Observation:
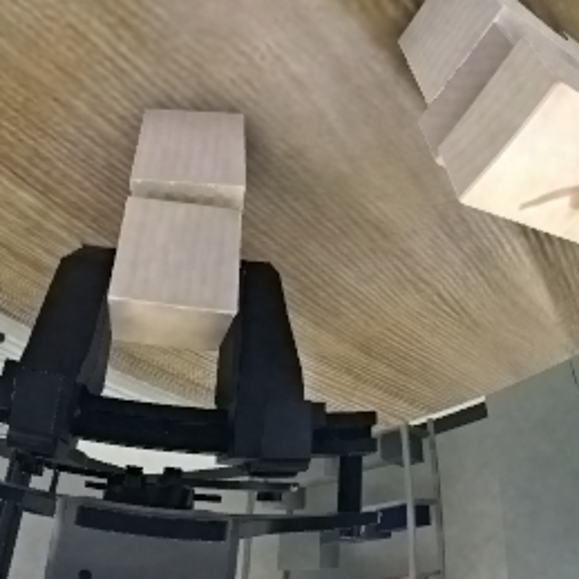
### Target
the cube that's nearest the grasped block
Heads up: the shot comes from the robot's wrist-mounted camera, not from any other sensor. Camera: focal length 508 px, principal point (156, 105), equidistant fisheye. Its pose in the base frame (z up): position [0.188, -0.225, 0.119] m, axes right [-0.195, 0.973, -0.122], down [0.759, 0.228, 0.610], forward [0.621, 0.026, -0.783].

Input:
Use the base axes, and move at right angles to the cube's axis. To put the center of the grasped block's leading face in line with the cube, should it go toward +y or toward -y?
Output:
+y
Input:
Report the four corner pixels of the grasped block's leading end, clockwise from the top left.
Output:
(127, 193), (241, 207), (223, 260), (126, 248)
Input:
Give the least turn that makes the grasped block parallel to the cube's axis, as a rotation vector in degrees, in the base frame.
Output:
[1, -7, 0]
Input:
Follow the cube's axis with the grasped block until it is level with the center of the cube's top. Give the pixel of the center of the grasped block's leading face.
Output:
(180, 224)
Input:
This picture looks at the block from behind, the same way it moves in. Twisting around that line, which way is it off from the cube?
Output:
Clockwise.
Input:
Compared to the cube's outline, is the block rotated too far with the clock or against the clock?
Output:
with
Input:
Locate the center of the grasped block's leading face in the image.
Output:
(179, 230)
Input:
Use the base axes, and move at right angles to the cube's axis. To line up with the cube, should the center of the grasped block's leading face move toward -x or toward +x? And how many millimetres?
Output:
-x, 2.4 mm
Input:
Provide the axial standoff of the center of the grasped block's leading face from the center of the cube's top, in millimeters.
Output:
1.8 mm
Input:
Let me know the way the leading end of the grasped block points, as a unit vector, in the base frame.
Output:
[-0.11, -0.02, -0.99]
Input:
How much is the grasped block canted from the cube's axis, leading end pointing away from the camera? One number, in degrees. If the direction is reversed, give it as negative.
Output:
-6.7
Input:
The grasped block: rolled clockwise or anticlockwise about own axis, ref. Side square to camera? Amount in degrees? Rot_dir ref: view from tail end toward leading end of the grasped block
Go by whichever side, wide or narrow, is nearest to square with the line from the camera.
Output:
clockwise, 2.0°
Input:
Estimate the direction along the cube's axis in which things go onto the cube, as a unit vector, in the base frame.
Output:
[0.00, 0.00, -1.00]
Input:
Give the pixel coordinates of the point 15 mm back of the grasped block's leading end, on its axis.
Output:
(174, 278)
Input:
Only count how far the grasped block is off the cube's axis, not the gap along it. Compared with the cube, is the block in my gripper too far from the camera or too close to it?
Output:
It's too far from the camera.
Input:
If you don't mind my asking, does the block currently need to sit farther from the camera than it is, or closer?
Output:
closer
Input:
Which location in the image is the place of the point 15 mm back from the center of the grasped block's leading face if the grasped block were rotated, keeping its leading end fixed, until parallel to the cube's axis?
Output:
(174, 275)
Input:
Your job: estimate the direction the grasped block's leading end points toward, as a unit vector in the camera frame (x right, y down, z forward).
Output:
[0.12, -0.70, 0.71]
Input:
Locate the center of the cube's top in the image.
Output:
(186, 220)
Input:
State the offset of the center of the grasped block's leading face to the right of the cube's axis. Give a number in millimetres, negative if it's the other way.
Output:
-1.6
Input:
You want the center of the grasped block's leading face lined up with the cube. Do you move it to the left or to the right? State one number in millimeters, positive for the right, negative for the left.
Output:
1.6
